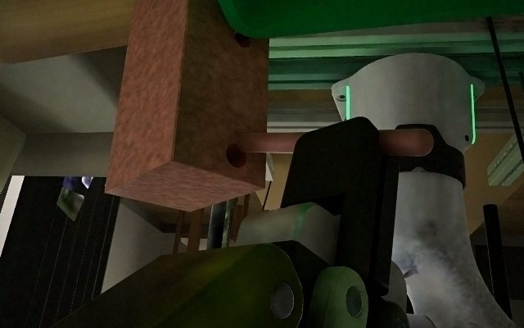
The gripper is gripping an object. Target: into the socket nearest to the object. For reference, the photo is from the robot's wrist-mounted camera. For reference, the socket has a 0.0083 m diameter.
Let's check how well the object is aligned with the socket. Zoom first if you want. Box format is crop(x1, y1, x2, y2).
crop(190, 70, 300, 180)
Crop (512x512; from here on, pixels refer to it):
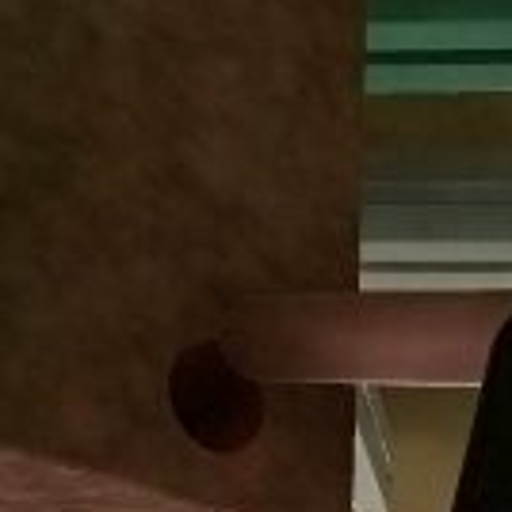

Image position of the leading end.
[244, 338]

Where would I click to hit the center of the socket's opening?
[216, 396]

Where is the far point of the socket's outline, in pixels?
[257, 378]

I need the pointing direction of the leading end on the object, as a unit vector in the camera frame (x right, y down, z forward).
[-0.64, -0.03, 0.76]

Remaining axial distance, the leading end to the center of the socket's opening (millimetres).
1.3 mm

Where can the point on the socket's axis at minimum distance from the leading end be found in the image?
[229, 391]

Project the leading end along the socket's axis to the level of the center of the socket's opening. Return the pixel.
[232, 343]

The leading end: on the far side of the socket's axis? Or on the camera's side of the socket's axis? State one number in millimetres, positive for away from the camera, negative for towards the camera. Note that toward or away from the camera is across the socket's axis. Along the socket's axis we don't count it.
3.3

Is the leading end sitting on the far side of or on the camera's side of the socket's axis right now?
far side

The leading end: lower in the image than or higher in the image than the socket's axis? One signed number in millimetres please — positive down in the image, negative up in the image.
-3.0

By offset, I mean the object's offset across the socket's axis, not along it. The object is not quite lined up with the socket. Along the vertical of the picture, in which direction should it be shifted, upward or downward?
Downward

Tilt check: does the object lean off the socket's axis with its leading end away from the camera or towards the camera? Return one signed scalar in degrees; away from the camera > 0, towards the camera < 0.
8.4

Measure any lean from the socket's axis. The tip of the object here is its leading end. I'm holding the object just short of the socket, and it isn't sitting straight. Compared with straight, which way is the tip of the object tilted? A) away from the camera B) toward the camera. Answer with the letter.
A

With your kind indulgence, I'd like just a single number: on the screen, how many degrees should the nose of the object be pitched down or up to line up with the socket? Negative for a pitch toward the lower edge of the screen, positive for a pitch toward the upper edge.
-14.2°

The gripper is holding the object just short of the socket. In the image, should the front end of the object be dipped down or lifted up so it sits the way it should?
down

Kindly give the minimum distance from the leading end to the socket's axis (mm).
4.5 mm
